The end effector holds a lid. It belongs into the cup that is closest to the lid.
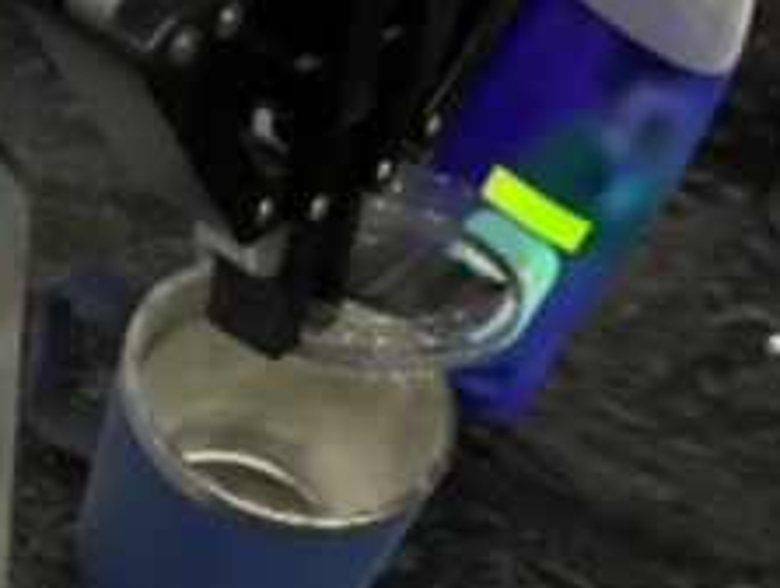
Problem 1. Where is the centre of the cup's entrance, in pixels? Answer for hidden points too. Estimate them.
(301, 380)
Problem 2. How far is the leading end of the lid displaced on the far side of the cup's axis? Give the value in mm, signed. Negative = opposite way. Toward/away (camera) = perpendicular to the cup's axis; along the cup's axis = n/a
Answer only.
22.1
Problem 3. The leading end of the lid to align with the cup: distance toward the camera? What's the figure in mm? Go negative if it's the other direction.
22.1
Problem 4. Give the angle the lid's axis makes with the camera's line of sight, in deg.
59
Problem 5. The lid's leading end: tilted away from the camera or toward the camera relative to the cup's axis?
toward
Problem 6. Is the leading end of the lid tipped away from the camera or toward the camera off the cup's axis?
toward
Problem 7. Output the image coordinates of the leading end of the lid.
(369, 294)
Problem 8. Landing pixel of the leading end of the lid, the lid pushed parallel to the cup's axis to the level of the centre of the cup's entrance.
(349, 337)
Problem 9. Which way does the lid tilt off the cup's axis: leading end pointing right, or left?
right
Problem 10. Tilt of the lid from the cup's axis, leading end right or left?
right
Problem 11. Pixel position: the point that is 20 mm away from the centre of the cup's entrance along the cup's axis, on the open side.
(323, 332)
